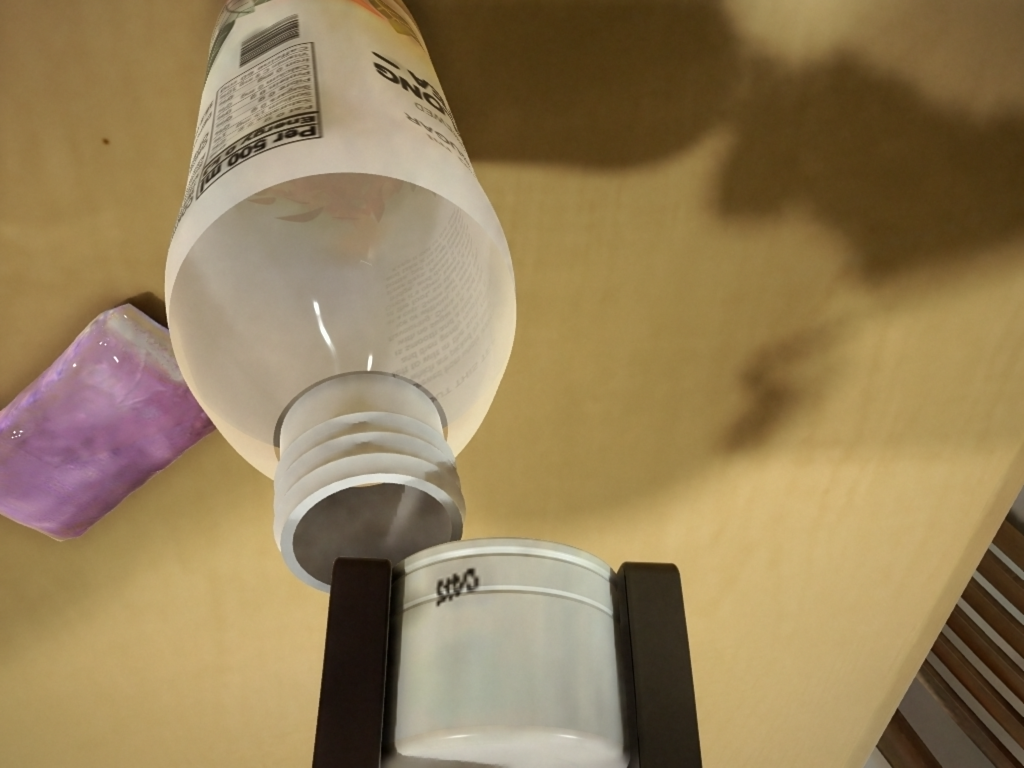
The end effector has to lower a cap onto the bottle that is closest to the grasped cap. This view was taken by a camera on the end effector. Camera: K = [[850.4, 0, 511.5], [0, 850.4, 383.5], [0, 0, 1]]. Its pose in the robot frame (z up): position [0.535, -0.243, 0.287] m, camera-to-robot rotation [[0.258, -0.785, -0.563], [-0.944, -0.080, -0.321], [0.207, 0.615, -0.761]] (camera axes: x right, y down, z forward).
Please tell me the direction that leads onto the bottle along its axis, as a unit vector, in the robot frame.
[0.00, 0.00, -1.00]
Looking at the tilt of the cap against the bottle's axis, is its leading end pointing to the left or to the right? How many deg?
right, 12 degrees
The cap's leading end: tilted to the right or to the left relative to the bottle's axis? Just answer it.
right
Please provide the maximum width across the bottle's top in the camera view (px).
186 px
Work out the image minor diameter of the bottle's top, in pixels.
122 px
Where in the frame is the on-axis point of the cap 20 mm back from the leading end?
(502, 744)
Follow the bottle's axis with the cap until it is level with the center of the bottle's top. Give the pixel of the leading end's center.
(489, 540)
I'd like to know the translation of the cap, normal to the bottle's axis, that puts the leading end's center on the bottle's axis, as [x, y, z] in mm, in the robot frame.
[-0.3, 16.7, 0.0]
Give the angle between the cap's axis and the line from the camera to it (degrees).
66 degrees
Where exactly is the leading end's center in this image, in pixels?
(501, 590)
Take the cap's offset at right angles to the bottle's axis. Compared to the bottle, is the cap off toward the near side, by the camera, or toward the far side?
Toward the far side, 5.1 mm.
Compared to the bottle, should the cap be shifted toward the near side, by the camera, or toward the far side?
Toward the near side, 5.1 mm.
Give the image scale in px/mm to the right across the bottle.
7.4
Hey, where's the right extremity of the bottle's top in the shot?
(463, 521)
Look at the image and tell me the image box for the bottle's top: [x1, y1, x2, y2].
[279, 473, 463, 597]
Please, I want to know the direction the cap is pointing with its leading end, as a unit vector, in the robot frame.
[0.28, -0.12, -0.95]
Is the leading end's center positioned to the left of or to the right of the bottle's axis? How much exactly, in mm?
right, 15.9 mm
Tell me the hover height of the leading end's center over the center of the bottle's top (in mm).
9.0 mm
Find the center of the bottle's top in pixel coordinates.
(373, 539)
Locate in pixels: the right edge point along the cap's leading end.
(619, 588)
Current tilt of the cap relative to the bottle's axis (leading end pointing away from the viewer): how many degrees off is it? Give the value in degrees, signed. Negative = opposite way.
-13
